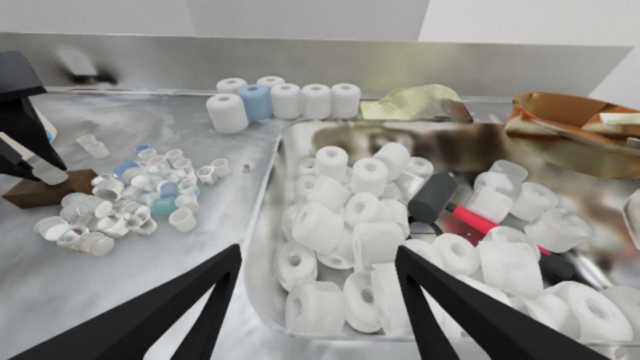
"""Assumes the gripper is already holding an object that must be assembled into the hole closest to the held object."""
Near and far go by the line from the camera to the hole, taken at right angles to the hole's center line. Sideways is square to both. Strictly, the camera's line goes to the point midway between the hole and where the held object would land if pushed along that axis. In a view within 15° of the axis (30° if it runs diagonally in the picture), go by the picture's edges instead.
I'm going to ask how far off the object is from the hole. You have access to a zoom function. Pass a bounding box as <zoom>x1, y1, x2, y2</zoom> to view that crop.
<zoom>10, 130, 110, 230</zoom>
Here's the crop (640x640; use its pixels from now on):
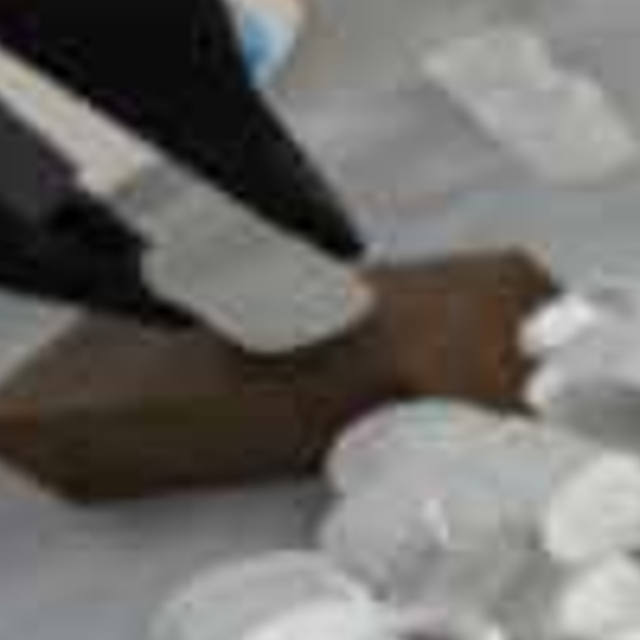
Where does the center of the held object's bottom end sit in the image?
(310, 317)
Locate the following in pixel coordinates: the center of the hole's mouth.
(302, 323)
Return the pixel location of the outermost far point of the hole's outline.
(279, 305)
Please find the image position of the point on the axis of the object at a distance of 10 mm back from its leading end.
(256, 276)
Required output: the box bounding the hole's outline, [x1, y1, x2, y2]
[229, 288, 372, 360]
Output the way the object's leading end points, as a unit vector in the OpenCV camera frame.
[-0.05, 0.69, 0.72]
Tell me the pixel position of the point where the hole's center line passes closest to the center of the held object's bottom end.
(289, 313)
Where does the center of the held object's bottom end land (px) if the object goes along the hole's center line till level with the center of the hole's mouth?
(323, 327)
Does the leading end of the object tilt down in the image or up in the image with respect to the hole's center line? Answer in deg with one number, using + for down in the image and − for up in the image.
-1.2
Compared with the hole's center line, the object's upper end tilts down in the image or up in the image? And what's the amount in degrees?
1.2° down
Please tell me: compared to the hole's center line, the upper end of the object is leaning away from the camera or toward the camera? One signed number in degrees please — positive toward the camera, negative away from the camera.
+3.1
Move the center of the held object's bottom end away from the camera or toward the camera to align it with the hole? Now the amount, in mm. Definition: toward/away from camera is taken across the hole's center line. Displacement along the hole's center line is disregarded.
4.3 mm away
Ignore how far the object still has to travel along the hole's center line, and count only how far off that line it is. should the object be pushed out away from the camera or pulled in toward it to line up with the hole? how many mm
pushed out away from the camera, 4.3 mm
